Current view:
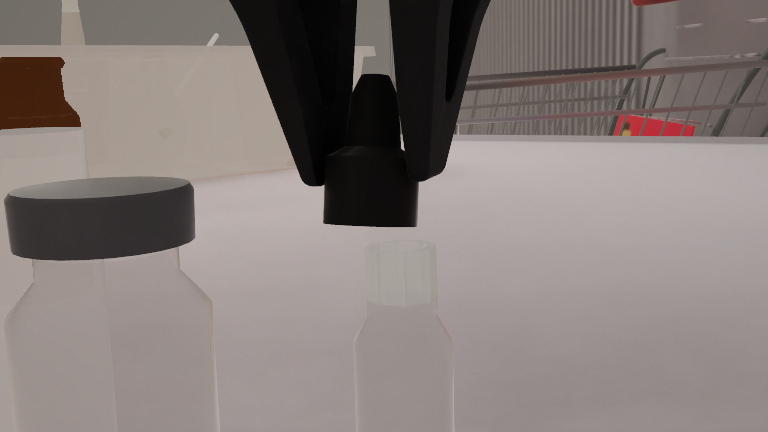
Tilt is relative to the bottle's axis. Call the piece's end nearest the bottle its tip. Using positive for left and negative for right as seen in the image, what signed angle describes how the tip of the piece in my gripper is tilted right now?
3°

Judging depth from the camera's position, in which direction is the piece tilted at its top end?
Away from the camera's position

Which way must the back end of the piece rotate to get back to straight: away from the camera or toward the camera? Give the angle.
Toward the camera, 8°

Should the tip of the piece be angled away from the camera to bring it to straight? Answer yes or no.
yes

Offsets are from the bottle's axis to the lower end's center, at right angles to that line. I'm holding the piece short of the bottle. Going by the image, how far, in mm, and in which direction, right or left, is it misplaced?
5.7 mm, left

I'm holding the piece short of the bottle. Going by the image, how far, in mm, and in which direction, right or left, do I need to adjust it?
5.7 mm, right

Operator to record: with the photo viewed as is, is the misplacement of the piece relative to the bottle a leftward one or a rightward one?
Leftward
